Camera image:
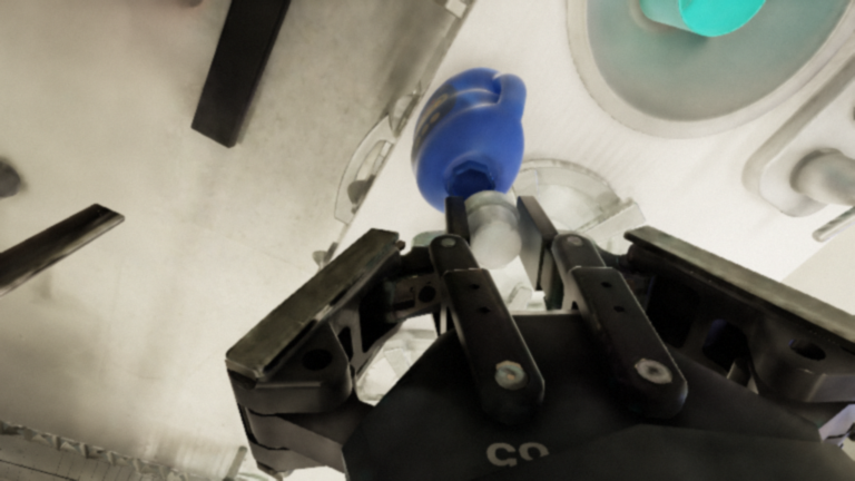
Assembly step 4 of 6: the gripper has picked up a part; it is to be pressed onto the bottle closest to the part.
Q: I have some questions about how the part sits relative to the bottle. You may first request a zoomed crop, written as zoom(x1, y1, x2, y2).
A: zoom(400, 130, 530, 260)
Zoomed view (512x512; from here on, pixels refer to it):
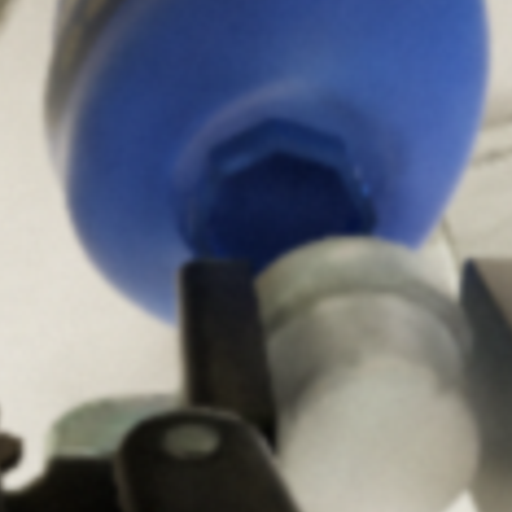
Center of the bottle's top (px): (282, 227)
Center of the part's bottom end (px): (344, 339)
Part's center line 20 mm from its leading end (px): (374, 439)
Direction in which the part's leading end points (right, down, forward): [-0.02, -0.52, 0.85]
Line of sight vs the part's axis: 29.7°
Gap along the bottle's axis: 4.6 mm
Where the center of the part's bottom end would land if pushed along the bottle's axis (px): (340, 321)
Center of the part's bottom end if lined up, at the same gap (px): (285, 244)

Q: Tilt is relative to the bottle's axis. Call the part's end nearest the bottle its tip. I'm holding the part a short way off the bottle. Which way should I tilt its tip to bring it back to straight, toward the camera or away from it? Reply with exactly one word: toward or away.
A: away

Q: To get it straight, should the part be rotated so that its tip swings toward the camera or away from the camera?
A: Away from the camera

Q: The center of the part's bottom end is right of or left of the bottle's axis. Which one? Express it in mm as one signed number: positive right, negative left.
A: 4.1

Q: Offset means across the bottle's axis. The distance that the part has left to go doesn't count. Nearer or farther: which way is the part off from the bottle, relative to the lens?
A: Farther

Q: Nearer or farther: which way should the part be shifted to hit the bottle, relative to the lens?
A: Nearer
